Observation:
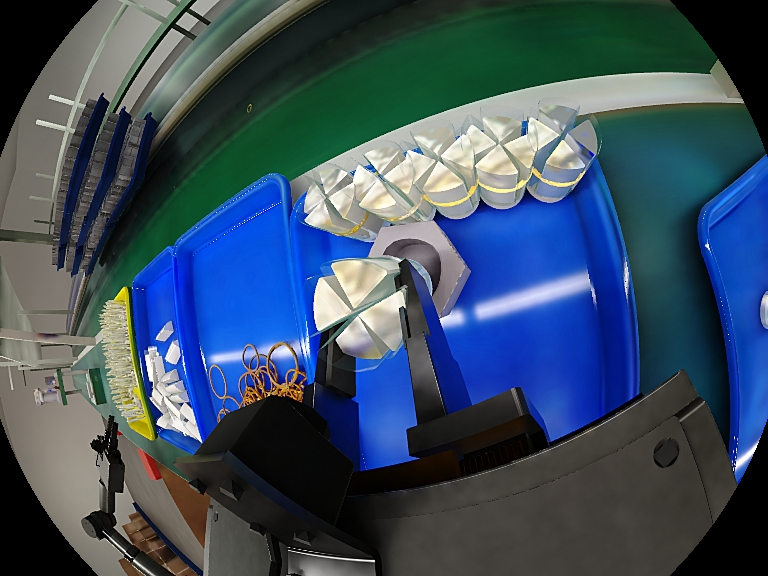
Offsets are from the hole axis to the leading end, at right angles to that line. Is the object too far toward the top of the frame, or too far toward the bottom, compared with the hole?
Too far toward the bottom

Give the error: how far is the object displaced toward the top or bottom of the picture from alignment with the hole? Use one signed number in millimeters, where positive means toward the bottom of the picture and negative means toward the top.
+11 mm

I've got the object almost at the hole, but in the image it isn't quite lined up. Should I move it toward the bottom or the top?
top

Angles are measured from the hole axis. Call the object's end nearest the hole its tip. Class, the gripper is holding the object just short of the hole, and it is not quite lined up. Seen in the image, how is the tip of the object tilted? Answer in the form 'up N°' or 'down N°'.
up 9°

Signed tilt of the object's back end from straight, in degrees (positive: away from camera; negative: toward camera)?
-5°
